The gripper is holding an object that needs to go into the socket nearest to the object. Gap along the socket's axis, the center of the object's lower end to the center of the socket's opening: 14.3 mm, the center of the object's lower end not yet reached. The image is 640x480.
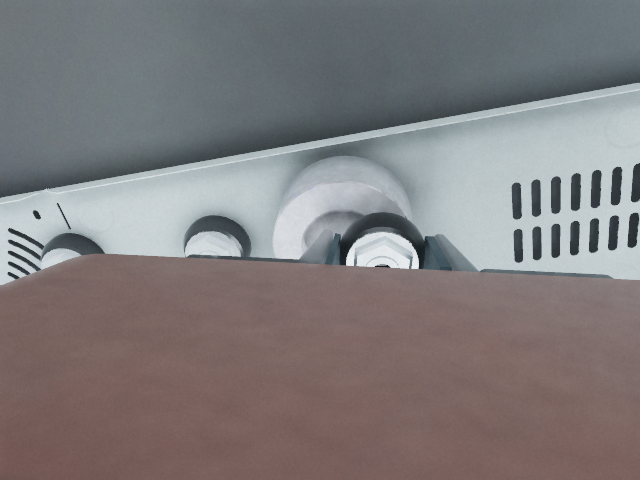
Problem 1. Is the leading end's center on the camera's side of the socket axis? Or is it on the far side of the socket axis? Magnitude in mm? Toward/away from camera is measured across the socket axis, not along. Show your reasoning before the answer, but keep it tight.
Leading end at (382, 251), socket at (343, 247)
Gap along the axis ≈ 14.3 mm
Pushed straight in, it lands at (381, 231)
Its miss has a component of 16.8 px towards the camera
Scale that way ≈ 2.31 px/mm
Offset = 16.8 / 2.31 = 7.3 mm
Answer: 7.3 mm to the camera's side

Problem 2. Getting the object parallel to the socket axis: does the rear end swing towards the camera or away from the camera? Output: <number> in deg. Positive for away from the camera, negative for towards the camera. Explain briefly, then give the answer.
Leading end at (382, 251)
10 mm back along its center line: (382, 265)
If it were straight, that would be at (382, 266)
The difference has a component of 1.5 px towards the camera
At about 2.55 px/mm, that's 1.5 / 2.55 = 0.6 mm
Its rear end leans asin(0.6 / 10) = 3° that way, so its leading end points away from the camera
Answer: 3

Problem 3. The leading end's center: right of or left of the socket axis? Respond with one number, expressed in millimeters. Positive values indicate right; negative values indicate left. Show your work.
Leading end at (382, 251), socket at (343, 247)
Gap along the axis ≈ 14.3 mm
Pushed straight in, it lands at (381, 231)
Its miss has a component of 37.7 px right
Scale that way ≈ 2.67 px/mm
Offset = 37.7 / 2.67 = 14.1 mm
Answer: 14.1
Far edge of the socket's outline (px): (343, 282)
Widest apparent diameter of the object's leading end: 86 px
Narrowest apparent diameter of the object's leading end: 75 px
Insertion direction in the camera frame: [0.08, -0.50, 0.86]
